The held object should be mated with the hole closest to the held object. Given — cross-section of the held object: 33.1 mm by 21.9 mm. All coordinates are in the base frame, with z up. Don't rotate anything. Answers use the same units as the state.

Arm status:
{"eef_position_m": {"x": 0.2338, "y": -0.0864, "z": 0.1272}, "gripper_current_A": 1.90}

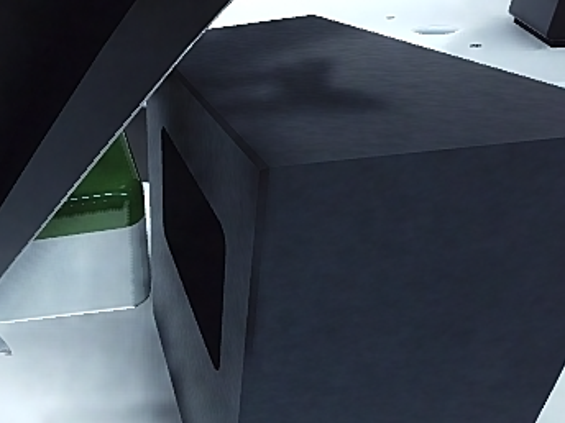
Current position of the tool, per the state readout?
{"x": 0.2338, "y": -0.0864, "z": 0.1272}
